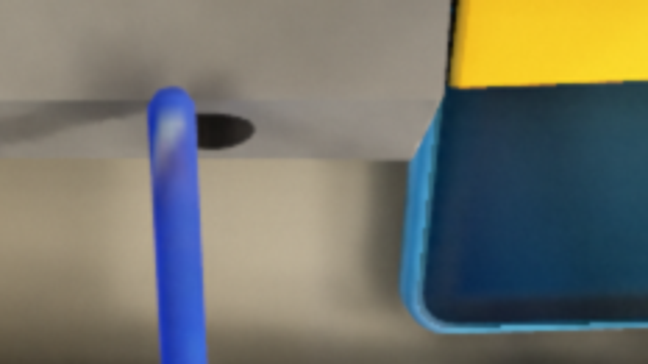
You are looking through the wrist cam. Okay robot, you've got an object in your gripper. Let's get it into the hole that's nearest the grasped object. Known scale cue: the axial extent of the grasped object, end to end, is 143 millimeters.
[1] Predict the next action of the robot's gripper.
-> Swing the object's rear end 5° left, pivoting on its leading end. Shift the object 5.5 mm right and 13.7 mm farther from the camera. Then push it straight in.
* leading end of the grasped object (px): (170, 91)
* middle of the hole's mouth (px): (211, 132)
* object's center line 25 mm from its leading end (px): (181, 305)
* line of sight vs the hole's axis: 71°
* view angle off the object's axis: 70°
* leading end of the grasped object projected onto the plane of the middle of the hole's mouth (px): (170, 90)
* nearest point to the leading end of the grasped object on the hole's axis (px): (211, 133)
